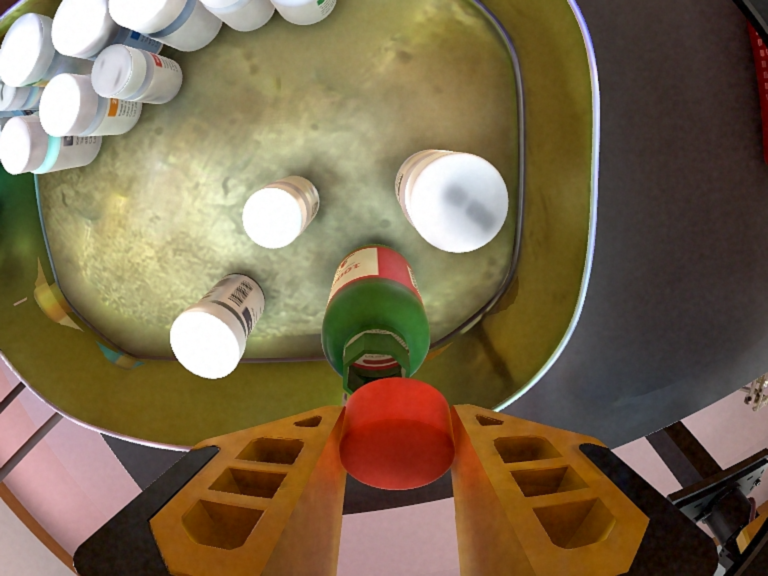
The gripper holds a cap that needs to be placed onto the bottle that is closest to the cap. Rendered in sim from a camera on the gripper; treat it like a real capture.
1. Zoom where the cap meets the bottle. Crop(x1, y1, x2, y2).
crop(310, 290, 500, 480)
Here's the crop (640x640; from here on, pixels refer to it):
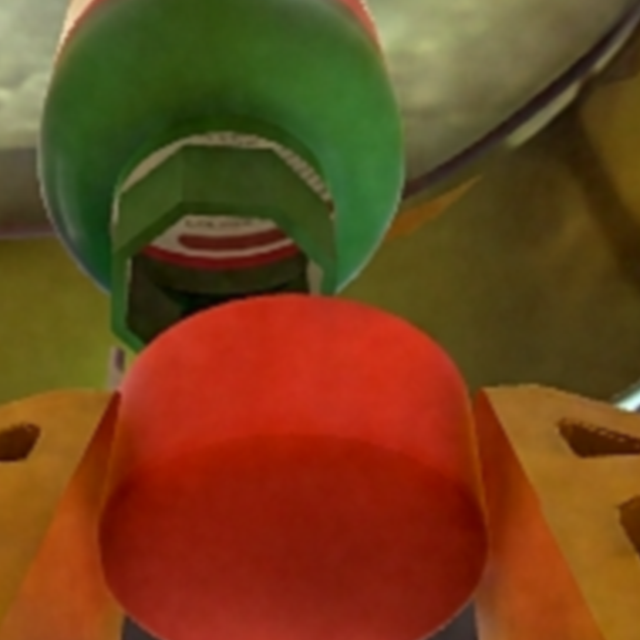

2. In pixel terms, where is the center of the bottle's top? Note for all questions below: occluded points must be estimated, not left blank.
[221, 300]

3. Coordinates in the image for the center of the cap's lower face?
[293, 425]

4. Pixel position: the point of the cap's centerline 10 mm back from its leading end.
[292, 523]

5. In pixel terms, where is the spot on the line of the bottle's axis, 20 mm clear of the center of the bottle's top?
[224, 441]

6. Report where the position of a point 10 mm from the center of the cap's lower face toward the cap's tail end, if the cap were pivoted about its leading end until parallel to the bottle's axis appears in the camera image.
[301, 514]

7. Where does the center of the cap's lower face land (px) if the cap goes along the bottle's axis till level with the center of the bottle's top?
[278, 270]

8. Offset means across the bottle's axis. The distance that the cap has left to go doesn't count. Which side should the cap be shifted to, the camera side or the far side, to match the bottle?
The far side, 2.9 mm.

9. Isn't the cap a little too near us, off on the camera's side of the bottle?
Yes

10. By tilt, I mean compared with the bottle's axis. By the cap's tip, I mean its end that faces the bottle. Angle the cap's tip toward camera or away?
away

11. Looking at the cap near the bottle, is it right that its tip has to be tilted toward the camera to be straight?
No

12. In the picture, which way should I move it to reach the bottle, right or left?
left

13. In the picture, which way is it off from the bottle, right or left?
right

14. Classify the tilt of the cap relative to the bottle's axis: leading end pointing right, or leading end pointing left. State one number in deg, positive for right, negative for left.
4

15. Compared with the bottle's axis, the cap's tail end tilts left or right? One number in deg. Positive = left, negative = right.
4

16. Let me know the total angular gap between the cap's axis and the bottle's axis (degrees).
6
